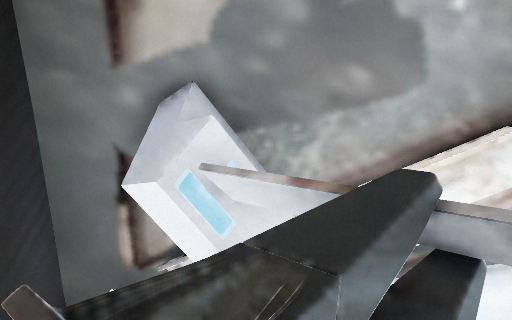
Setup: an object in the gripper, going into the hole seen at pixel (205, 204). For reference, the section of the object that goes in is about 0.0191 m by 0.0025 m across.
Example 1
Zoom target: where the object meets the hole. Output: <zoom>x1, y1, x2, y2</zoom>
<zoom>120, 80, 360, 320</zoom>
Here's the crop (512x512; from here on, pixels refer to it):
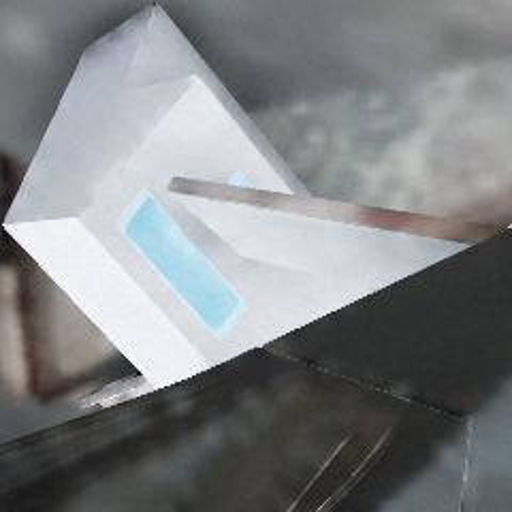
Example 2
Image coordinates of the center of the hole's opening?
(183, 266)
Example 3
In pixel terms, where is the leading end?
(206, 217)
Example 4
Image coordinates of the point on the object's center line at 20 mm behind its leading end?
(283, 233)
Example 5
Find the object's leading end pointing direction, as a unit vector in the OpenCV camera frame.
[-0.59, -0.08, 0.80]
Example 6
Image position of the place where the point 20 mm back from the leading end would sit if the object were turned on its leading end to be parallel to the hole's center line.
(289, 210)
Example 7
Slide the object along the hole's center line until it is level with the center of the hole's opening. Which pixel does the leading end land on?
(179, 219)
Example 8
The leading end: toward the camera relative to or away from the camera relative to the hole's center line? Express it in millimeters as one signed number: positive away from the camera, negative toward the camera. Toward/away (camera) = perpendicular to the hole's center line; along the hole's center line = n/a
-0.2
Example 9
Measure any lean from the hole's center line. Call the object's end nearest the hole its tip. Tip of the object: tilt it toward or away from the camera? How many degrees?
Toward, 3°
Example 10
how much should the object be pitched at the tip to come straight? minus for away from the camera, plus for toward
+3°
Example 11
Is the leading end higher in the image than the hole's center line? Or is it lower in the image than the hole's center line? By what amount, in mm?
7.2 mm higher
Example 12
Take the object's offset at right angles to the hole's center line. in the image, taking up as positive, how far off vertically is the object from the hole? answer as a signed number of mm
+7.2 mm
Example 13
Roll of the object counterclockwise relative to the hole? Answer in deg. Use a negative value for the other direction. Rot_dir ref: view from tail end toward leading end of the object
11
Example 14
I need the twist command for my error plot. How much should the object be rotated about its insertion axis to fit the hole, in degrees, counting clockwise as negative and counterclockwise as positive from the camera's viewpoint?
-11°
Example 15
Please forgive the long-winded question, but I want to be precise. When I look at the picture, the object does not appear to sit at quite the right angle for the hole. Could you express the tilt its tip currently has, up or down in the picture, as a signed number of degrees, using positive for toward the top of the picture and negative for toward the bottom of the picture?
+9°
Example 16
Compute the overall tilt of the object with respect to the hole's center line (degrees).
10
